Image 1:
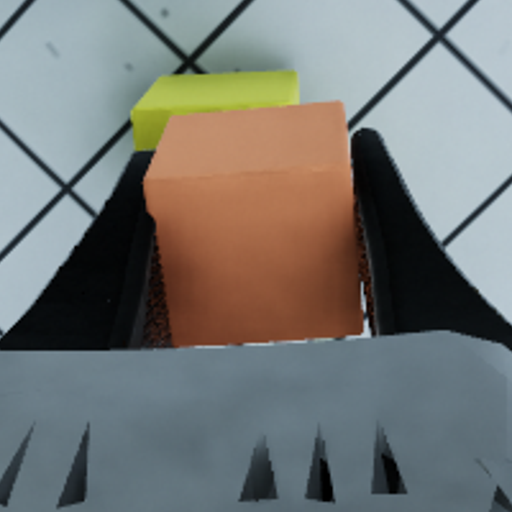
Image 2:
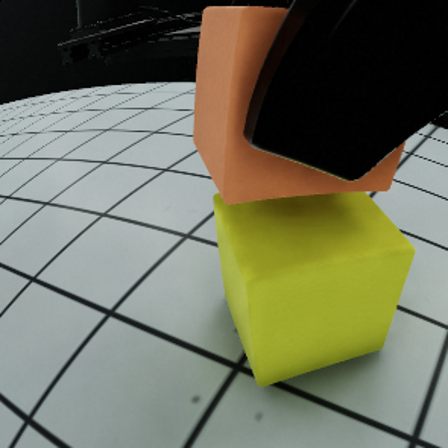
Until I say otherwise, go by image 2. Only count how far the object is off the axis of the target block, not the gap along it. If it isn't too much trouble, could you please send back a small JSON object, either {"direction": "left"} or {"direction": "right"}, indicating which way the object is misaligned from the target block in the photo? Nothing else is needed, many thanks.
{"direction": "left"}
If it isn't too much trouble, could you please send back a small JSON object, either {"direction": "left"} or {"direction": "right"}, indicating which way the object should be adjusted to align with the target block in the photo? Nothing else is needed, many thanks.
{"direction": "right"}
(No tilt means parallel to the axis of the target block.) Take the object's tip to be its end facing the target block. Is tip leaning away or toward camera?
toward
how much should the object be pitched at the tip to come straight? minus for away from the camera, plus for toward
-3°
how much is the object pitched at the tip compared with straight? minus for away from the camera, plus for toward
+3°
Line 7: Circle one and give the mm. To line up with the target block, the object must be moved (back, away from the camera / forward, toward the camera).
Forward, toward the camera, 9.5 mm
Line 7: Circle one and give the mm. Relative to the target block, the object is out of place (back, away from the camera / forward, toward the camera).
Back, away from the camera, 9.5 mm
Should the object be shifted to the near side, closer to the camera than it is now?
Yes
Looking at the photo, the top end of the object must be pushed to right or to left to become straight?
left
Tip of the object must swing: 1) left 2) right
2
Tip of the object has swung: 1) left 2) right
1
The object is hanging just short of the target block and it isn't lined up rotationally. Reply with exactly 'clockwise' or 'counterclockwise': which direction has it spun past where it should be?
counterclockwise
